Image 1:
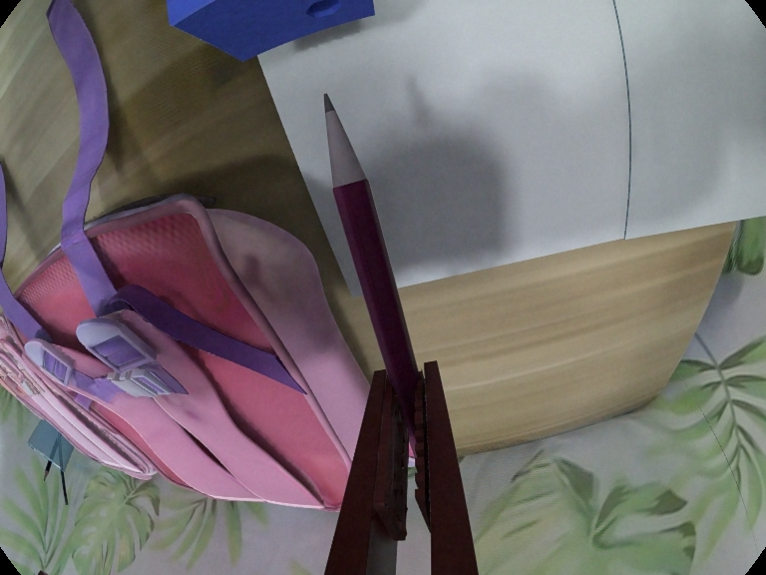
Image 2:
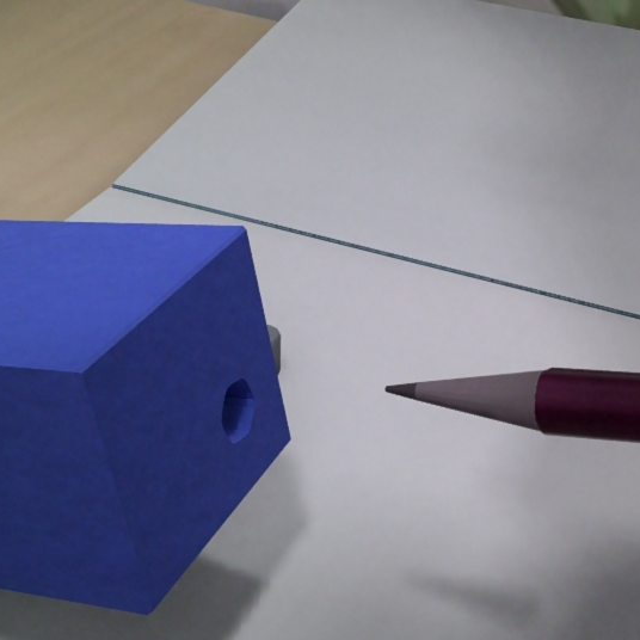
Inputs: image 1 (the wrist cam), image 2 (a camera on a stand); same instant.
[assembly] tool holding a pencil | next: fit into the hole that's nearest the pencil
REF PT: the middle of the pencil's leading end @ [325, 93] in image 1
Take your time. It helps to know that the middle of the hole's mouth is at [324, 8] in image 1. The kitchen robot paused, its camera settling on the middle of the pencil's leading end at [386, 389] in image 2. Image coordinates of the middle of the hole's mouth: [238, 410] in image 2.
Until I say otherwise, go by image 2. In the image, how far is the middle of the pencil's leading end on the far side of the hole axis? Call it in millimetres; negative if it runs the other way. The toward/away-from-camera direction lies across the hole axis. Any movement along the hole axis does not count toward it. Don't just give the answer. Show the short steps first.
Image 2: leading end at [386, 389], hole at [238, 410]
Image 1: leading end at [325, 93], hole at [324, 8]
Let g be the gap along the axis, d the offset away from image 2's camera, and s the offset downward in image 2
s ≈ -4.7 mm
In image 2 it looks 18.6 mm out along the axis: 0.87 g + 0.5 d + 0.01 s = 18.6
In image 1 it looks -4.9 mm across the axis (right is positive): 0.88 d - 0.48 s = -4.9
Solving: g = 26.1 mm, d = -8.1 mm
=> -8.1
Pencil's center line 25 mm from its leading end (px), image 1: [354, 200]
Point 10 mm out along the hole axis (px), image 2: [300, 416]
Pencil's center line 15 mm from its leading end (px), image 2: [496, 397]
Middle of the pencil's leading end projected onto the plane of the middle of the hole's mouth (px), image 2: [211, 374]
